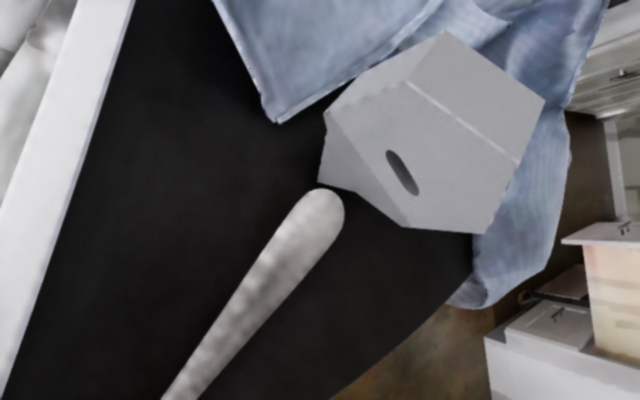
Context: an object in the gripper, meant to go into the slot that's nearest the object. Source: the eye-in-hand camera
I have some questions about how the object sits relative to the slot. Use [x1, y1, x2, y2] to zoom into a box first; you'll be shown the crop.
[160, 80, 480, 400]
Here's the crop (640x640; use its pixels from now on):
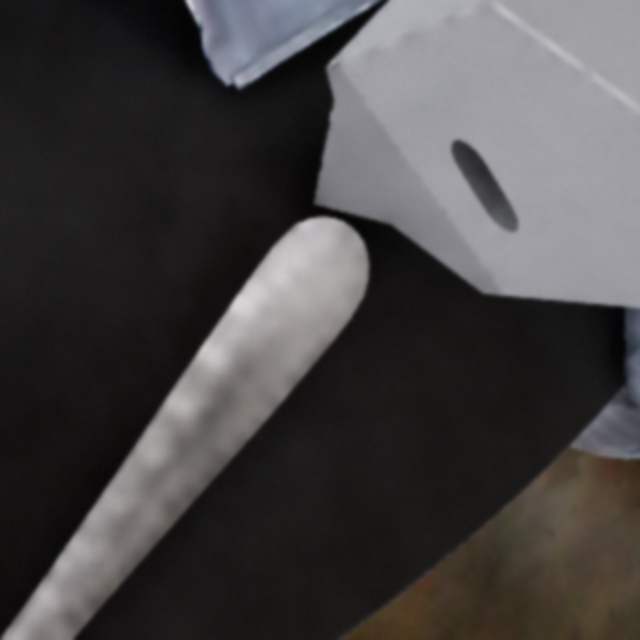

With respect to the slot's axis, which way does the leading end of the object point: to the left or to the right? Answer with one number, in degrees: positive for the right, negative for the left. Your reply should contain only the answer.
1

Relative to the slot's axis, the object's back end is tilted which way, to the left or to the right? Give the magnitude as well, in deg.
left, 1 deg

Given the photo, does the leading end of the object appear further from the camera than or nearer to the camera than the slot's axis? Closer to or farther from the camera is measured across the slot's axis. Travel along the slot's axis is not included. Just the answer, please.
further

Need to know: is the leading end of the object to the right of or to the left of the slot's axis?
left

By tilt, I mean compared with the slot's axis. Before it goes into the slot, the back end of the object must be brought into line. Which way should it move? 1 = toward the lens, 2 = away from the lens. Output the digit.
1

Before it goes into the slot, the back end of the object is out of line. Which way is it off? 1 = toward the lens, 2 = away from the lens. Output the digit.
2
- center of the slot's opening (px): (485, 188)
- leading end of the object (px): (354, 231)
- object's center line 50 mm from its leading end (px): (174, 465)
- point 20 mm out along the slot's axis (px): (430, 273)
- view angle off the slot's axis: 52 deg

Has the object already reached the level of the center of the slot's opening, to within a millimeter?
no
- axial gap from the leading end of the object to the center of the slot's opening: 15.7 mm
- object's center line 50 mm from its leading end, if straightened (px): (173, 469)
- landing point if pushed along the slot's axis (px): (397, 174)
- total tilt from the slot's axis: 7 deg
